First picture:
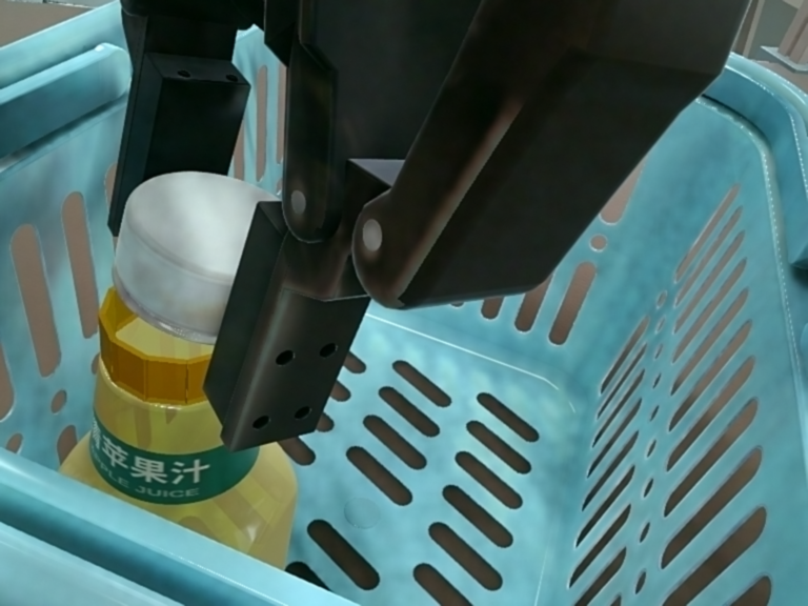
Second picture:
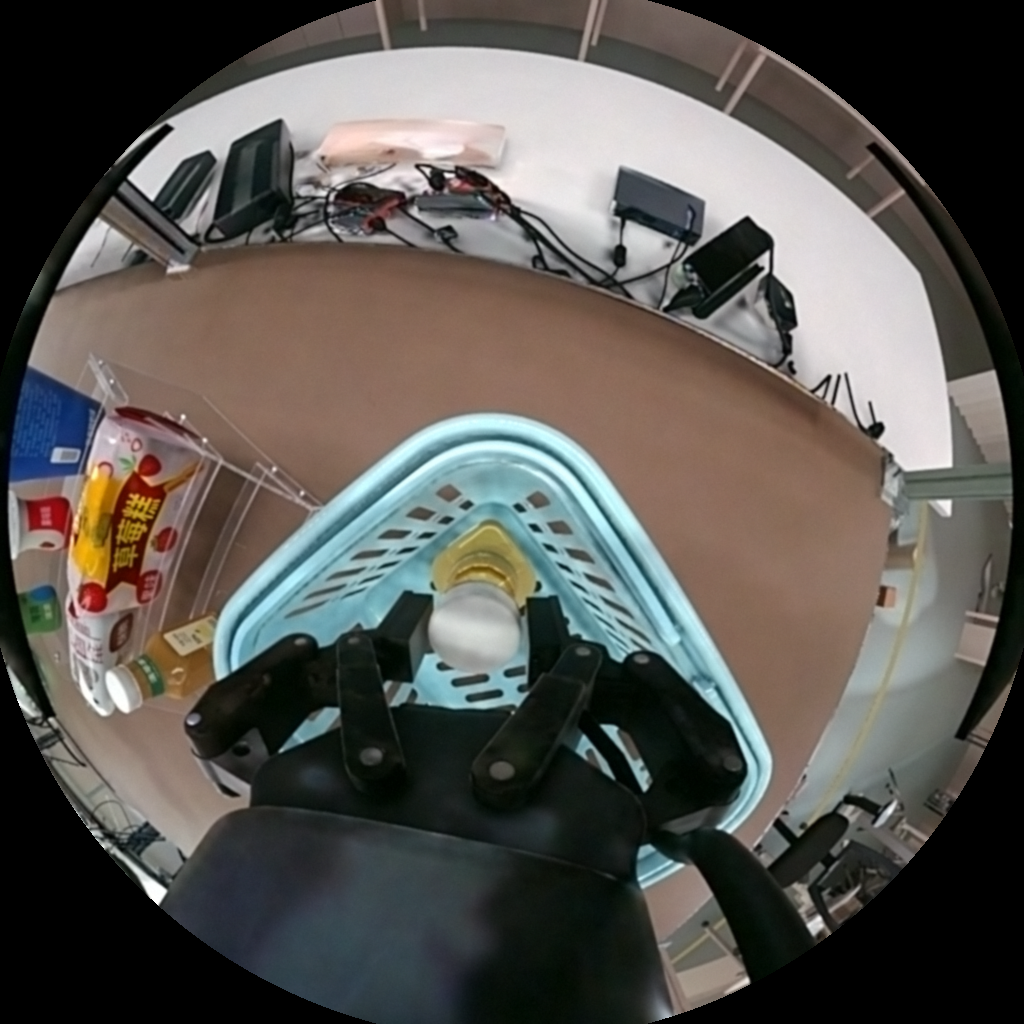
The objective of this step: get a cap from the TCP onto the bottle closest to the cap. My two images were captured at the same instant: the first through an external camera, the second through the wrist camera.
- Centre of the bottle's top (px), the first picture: (180, 310)
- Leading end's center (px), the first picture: (207, 284)
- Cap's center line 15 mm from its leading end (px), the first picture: (222, 228)
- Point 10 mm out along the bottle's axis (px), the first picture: (181, 274)
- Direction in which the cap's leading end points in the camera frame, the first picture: [-0.36, 0.75, 0.55]
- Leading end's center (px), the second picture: (477, 619)
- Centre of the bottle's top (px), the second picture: (479, 604)
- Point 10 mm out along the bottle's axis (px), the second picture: (478, 609)
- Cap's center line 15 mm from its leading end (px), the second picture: (474, 635)
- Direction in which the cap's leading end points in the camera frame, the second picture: [0.00, -0.16, 0.99]
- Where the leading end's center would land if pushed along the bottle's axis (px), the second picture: (478, 615)
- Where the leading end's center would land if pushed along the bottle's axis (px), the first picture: (205, 307)

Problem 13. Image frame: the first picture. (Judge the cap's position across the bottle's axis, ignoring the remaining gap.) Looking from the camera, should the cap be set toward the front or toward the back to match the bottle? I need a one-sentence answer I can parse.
It should be set toward the front.

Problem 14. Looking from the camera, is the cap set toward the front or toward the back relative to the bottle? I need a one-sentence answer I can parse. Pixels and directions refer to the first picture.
It is set toward the back.

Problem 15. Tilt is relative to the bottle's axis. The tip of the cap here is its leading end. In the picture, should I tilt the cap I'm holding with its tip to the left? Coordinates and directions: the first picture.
No

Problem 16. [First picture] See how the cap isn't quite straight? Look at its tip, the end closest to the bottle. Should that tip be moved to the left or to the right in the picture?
Right

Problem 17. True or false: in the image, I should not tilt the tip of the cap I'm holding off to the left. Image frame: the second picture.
False

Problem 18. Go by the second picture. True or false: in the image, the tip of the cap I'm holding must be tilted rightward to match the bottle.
False
